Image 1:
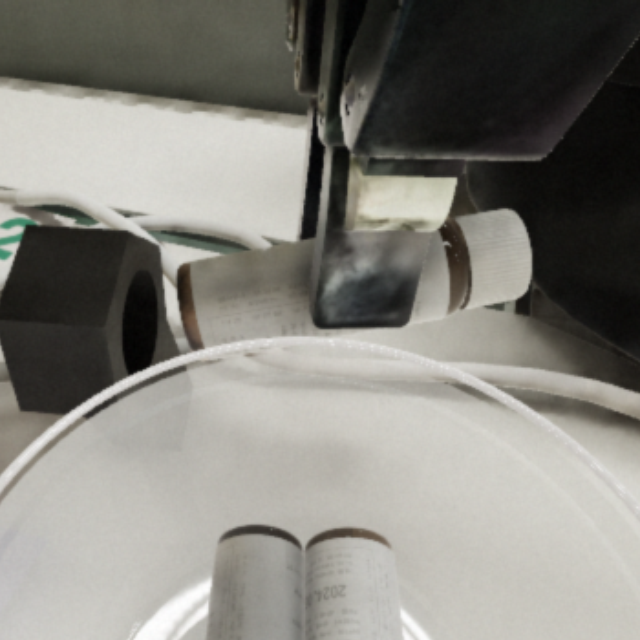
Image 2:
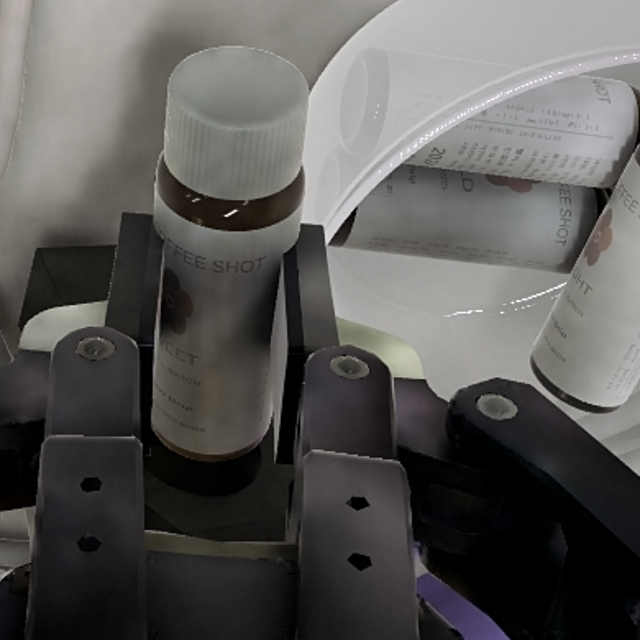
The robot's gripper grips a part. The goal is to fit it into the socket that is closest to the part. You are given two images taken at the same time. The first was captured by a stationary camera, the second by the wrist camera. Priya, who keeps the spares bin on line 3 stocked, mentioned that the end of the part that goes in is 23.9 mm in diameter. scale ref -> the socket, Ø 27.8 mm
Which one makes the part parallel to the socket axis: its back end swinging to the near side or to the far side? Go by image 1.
near side
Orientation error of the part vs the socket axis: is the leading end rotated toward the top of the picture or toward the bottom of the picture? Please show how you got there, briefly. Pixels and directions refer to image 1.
Leading end at x=186, y=313
50 mm back along its center line: x=394, y=275
If it were straight, that would be at x=399, y=328
The difference has a component of 53.9 px toward the top of the picture
At about 4.33 px/mm, that's 53.9 / 4.33 = 12.4 mm
Its back end leans asin(12.4 / 50) = 14° that way, so its leading end points toward the bottom of the picture
Answer: down
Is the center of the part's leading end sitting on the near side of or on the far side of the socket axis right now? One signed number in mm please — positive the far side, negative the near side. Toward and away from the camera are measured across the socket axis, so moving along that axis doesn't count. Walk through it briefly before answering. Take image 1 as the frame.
Image 1: leading end at x=186, y=313, socket at x=141, y=325
Image 2: leading end at x=208, y=416, socket at x=195, y=443
Let g be the gap along the axis, d the offset away from image 1's camera, and s the offset downward in image 1
s ≈ -3.8 mm
In image 1 it looks 10.4 mm out along the axis: 0.95 g + 0.3 d = 10.4
In image 2 it looks 0.6 mm across the axis (right is positive): -0.92 d + 0.39 s = 0.6
Solving: g = 11.7 mm, d = -2.3 mm
Answer: -2.3
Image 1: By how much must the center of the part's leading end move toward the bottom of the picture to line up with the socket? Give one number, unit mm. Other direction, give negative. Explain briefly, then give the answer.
Leading end at x=186, y=313, socket at x=141, y=325
Gap along the axis ≈ 11.6 mm
Pushed straight in, it lands at x=139, y=310
Its miss has a component of 15.4 px toward the top of the picture
Scale that way ≈ 4.11 px/mm
Offset = 15.4 / 4.11 = 3.7 mm
Answer: 3.7
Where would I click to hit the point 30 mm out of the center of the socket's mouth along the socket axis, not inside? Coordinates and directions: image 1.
x=262, y=334
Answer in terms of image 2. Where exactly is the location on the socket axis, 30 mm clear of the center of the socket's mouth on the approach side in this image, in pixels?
x=237, y=329
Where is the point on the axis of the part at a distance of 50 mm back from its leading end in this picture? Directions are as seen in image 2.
x=226, y=223
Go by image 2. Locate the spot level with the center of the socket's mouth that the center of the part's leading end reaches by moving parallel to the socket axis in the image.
x=193, y=458
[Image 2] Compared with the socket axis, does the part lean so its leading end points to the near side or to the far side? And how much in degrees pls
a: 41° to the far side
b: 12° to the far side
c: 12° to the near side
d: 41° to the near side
b
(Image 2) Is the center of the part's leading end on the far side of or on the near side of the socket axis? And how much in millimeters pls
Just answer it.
near side, 4.3 mm
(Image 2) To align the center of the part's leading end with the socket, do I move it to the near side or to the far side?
far side
